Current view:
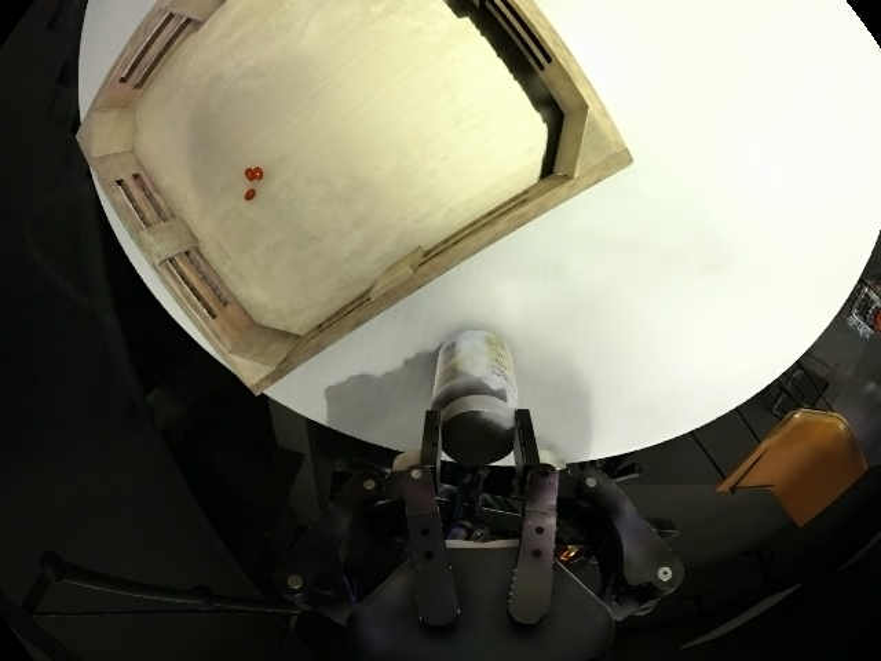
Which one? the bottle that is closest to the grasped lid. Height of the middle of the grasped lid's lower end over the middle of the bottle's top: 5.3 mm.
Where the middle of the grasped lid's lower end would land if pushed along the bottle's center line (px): (477, 417)
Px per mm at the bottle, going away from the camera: 1.2
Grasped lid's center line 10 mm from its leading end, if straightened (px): (478, 438)
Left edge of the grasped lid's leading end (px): (439, 425)
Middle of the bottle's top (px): (475, 446)
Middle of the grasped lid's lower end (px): (477, 424)
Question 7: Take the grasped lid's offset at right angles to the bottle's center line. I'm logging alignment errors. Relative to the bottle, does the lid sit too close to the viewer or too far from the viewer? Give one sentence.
It sits too close to the viewer.
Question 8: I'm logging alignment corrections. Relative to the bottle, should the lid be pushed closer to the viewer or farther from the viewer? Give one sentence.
It should be pushed farther from the viewer.
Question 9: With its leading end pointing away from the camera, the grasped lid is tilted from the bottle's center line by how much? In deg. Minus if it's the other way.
0
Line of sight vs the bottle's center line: 46 degrees
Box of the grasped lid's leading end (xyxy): [439, 394, 516, 450]
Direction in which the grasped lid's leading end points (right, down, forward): [0.06, -0.47, 0.88]
